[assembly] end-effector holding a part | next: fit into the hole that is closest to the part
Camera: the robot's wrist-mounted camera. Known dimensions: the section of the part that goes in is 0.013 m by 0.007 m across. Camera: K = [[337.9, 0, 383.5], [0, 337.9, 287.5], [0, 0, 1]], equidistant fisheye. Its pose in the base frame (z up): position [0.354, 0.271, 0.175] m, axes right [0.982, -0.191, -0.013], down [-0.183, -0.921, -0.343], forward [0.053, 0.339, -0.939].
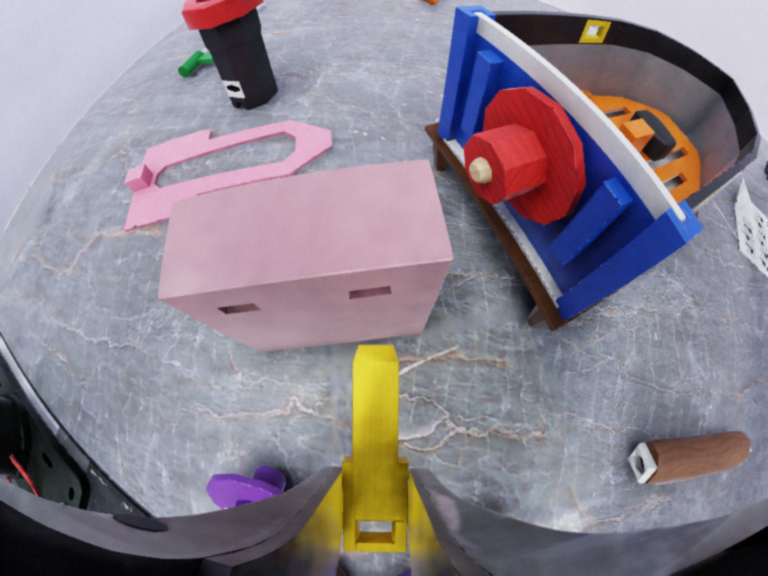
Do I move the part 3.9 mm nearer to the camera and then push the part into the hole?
Not yet. That move goes the wrong way. Swing the part's rear end 8° to the right and 8° nearer to the camera, pivoting on its leading end. Move the part 3.9 mm further from the camera. Then slide it straight in.

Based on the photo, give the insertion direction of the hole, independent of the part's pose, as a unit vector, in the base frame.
[0.06, 1.00, 0.00]

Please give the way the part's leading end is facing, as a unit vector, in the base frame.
[0.20, 0.97, 0.13]

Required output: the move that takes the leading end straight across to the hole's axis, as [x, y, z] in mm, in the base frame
[0.0, 0.0, -3.9]

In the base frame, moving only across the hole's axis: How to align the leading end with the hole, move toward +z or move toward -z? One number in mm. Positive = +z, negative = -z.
-3.9
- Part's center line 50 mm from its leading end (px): (375, 507)
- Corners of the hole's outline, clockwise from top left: (347, 291), (391, 285), (391, 293), (349, 299)
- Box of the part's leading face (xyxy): [356, 344, 395, 345]
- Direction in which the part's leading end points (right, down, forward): [0.01, -0.98, 0.22]
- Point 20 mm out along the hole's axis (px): (377, 355)
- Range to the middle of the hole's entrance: 10.7 cm
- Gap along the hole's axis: 17.7 mm
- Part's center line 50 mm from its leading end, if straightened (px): (398, 513)
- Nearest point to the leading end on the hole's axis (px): (376, 347)
